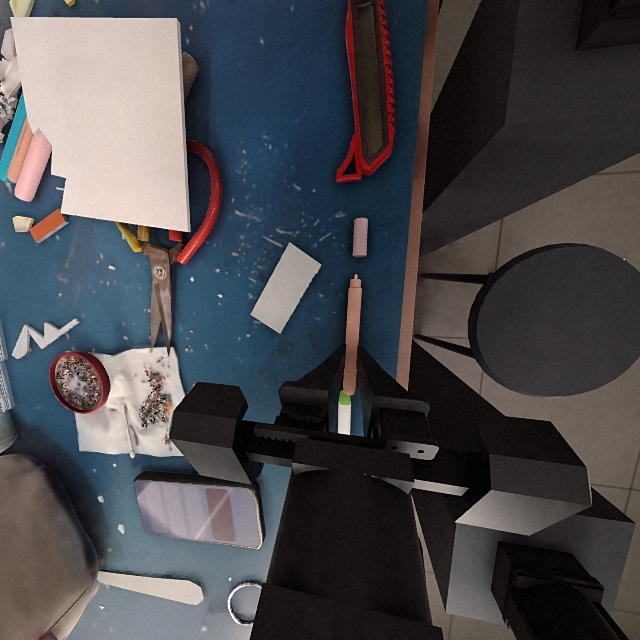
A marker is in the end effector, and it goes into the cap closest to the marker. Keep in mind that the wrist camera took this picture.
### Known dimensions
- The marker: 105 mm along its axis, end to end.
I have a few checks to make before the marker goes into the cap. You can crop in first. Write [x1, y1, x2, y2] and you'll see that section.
[310, 220, 410, 320]
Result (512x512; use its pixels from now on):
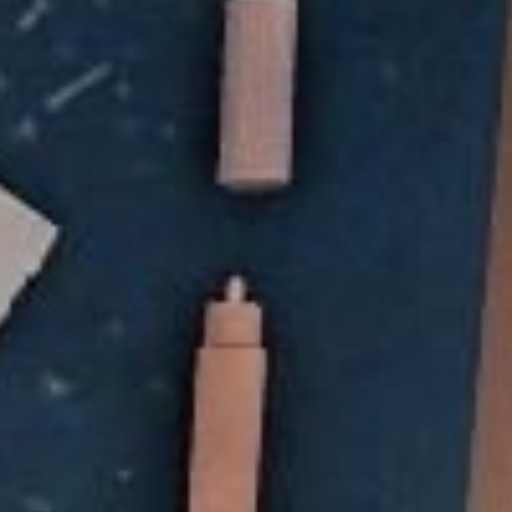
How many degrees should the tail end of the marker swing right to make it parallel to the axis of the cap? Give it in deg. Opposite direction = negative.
1
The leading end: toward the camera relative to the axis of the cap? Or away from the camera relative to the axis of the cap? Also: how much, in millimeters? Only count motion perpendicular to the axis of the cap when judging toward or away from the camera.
Unclear from this view: somewhere between 11.0 mm toward and 11.0 mm away. A closer look or another angle would help.
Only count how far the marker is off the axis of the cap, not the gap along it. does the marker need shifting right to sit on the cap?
yes
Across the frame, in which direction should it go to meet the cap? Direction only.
right
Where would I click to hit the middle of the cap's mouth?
[253, 185]
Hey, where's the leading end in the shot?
[236, 277]
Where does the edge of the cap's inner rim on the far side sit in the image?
[253, 189]
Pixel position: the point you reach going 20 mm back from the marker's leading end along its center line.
[228, 396]
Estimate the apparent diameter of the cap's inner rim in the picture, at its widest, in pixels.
60 px
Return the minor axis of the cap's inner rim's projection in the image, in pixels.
9 px
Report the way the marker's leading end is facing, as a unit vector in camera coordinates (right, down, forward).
[0.05, -1.00, -0.04]
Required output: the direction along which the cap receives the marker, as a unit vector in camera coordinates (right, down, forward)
[0.02, -0.99, -0.15]
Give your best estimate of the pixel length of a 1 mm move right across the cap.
6.2
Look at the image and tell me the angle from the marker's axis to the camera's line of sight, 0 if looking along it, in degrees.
79°
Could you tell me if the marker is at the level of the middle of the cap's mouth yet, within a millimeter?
No
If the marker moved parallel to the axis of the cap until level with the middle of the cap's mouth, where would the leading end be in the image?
[239, 187]
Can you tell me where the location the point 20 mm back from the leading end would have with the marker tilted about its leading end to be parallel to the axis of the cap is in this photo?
[231, 397]
